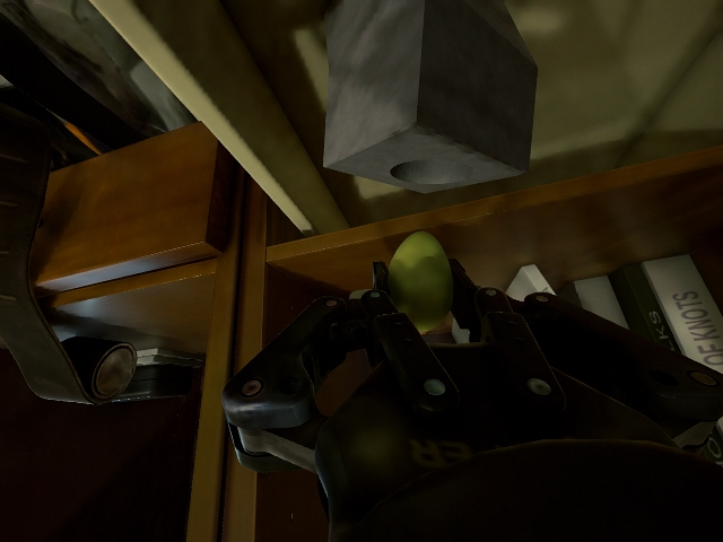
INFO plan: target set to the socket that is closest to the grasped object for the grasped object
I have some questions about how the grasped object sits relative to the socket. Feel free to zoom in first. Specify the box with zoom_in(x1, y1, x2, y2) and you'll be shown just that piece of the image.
zoom_in(300, 100, 530, 330)
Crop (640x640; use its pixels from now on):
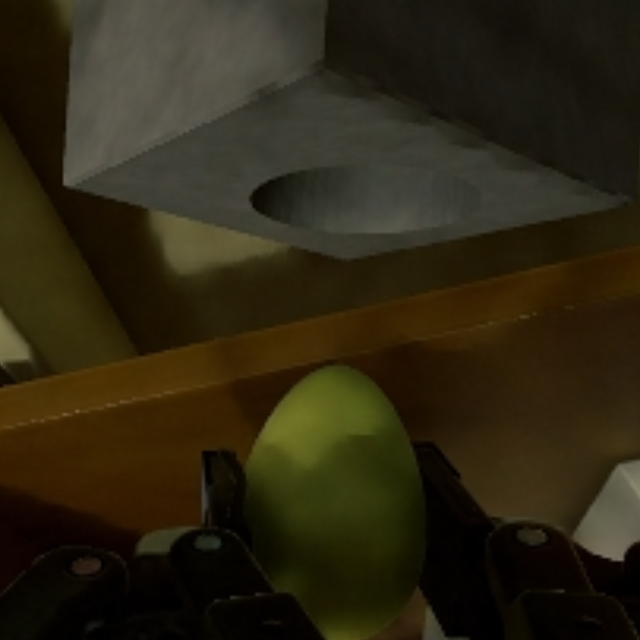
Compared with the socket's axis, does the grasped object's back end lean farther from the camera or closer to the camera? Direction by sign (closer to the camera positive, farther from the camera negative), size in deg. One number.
0.0
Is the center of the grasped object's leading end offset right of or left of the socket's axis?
Left
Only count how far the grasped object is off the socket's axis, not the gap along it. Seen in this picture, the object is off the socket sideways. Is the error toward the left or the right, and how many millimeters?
Toward the left, 2 mm
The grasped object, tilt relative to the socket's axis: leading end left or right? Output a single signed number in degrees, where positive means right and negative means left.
-0.5
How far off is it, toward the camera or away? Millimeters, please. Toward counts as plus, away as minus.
-14 mm
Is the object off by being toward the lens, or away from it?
Away from the lens, 14 mm.
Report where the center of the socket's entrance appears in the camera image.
(363, 203)
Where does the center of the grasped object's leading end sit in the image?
(338, 365)
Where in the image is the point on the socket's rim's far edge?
(360, 233)
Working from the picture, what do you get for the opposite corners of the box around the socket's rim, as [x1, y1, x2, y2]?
[250, 164, 483, 233]
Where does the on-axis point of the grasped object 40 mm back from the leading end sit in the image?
(325, 572)
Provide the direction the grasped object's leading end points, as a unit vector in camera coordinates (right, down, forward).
[0.06, -1.00, -0.04]
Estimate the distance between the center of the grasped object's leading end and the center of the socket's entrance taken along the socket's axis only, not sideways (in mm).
26 mm
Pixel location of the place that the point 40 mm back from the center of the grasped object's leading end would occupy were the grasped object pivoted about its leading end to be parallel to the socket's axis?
(323, 572)
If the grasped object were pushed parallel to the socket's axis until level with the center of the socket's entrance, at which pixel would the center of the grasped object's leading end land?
(348, 226)
